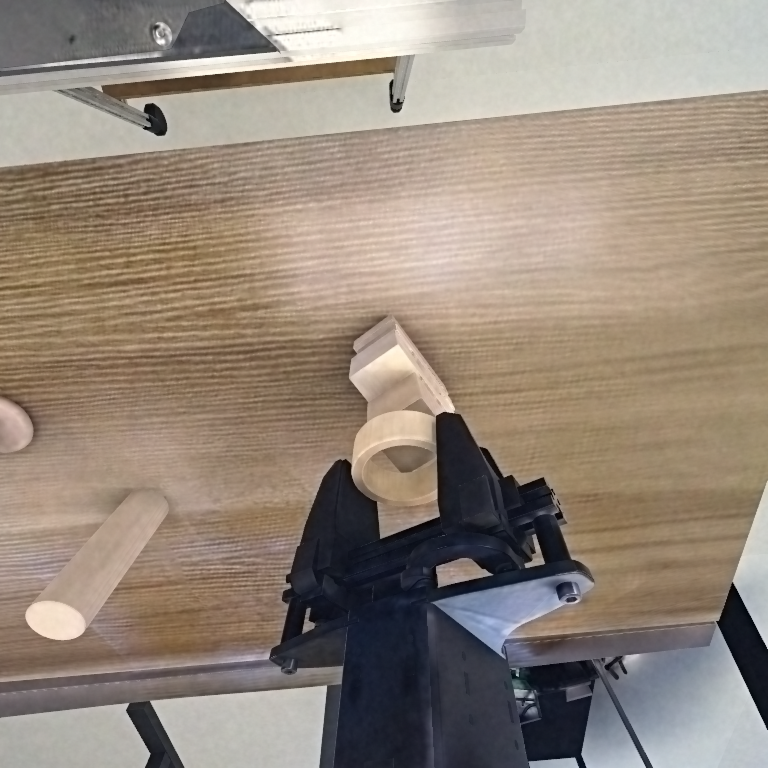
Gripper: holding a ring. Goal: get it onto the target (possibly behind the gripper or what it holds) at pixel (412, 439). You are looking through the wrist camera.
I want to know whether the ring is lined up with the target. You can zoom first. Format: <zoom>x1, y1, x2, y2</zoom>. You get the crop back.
<zoom>290, 340, 480, 530</zoom>
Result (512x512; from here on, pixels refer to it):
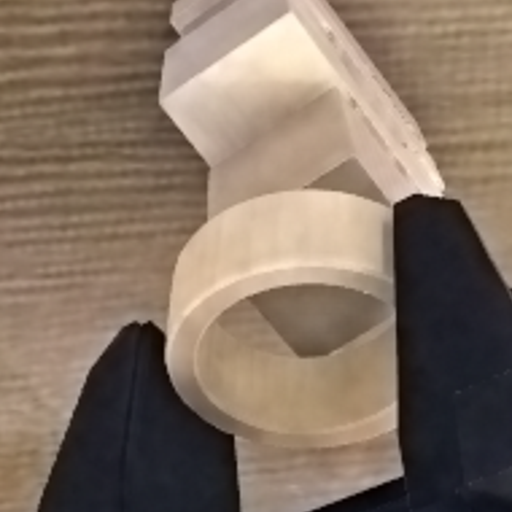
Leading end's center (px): (306, 289)
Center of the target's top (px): (329, 267)
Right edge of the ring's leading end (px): (441, 276)
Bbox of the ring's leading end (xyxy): [172, 188, 439, 375]
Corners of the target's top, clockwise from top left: (203, 250), (355, 151), (453, 283), (306, 372)
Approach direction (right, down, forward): [-0.03, -0.38, 0.92]
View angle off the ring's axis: 46.9 deg
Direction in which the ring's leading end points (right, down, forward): [0.02, -0.61, 0.79]
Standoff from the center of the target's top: 7 mm
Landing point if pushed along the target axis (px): (302, 265)
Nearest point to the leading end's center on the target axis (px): (334, 290)

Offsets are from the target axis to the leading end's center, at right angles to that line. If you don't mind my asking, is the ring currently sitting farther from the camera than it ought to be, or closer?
closer

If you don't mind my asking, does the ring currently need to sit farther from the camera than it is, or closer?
farther

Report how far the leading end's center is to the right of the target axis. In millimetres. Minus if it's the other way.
-4

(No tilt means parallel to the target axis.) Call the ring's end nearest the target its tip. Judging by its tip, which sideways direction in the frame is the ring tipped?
Right

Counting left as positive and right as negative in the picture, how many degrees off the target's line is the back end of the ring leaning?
5.0°

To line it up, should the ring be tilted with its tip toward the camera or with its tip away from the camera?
Tilt it 14.7° with its tip away from the camera.

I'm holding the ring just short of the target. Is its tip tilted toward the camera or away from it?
Toward the camera.
